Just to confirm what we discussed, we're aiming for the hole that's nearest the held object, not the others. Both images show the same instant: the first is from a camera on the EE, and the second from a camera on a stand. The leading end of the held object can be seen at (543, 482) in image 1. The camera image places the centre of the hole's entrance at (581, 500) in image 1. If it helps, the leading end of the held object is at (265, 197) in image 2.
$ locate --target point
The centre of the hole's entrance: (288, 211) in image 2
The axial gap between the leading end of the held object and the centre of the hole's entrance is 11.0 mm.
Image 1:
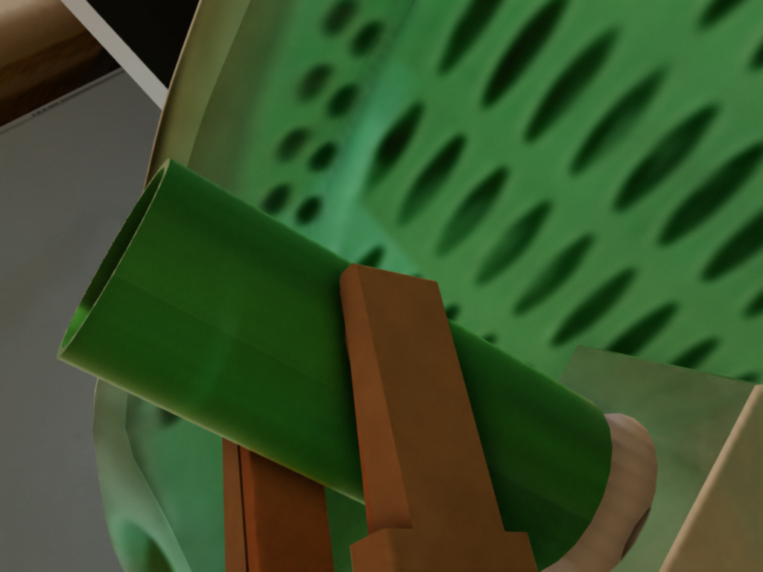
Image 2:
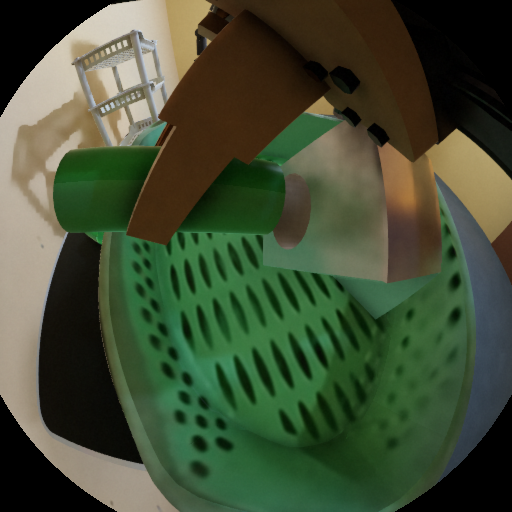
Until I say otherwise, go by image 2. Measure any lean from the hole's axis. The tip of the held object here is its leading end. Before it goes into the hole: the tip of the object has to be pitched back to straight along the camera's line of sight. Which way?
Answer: Toward the lens
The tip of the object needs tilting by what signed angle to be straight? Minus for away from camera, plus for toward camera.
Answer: +3°
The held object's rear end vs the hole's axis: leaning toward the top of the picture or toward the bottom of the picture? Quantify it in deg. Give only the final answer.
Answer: Up, 1°
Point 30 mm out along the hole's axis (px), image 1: (445, 417)
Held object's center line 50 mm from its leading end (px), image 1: (278, 342)
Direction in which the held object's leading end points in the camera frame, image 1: [0.82, 0.47, 0.33]
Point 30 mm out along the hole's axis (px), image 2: (218, 204)
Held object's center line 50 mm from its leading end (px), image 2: (135, 188)
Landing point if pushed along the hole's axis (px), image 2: (288, 201)
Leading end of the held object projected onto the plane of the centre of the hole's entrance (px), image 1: (592, 512)
